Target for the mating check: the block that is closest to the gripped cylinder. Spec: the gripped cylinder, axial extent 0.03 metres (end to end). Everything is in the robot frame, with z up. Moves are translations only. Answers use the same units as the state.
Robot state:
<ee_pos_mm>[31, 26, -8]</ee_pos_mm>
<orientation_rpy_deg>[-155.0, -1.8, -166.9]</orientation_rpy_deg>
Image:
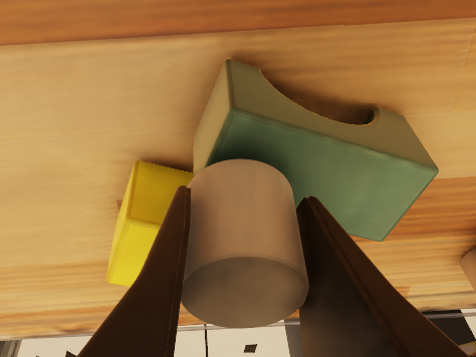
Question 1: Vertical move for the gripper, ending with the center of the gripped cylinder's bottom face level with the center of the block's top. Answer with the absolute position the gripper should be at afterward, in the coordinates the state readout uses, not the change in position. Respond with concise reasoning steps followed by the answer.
Now at [31, 26, -8]
Move by [0, 0, -3]
x: 31 + 0 = 31
y: 26 + 0 = 26
z: -8 - 3 = -11
=> [31, 26, -11]
